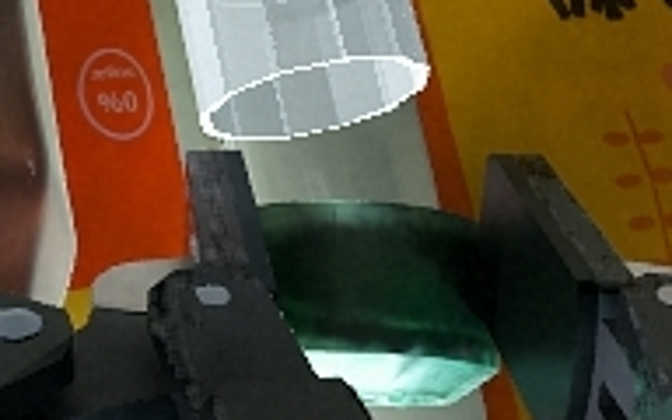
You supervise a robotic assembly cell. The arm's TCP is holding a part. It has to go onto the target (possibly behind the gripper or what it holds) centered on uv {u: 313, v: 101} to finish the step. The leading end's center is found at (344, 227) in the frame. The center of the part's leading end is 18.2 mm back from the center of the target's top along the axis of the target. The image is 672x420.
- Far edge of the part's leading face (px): (350, 251)
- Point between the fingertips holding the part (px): (358, 220)
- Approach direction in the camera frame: [-0.18, -0.91, 0.37]
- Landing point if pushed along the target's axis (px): (315, 106)
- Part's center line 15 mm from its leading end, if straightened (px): (370, 335)
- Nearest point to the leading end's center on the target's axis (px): (343, 224)
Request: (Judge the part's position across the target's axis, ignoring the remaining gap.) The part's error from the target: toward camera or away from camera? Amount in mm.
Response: Away from camera, 2.7 mm.
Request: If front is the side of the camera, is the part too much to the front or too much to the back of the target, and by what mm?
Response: Too much to the back, 2.7 mm.
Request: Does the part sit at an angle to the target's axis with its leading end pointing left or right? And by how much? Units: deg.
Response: 13° right
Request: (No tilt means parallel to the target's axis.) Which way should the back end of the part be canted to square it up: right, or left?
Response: It should be canted right.
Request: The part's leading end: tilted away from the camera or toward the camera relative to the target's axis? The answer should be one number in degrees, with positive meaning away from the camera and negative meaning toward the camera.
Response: -1
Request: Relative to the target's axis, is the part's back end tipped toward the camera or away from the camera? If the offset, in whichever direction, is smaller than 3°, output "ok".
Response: ok
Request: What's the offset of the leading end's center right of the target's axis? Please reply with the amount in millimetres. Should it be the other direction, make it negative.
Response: 0.1
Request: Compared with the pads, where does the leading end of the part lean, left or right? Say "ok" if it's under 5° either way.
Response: ok
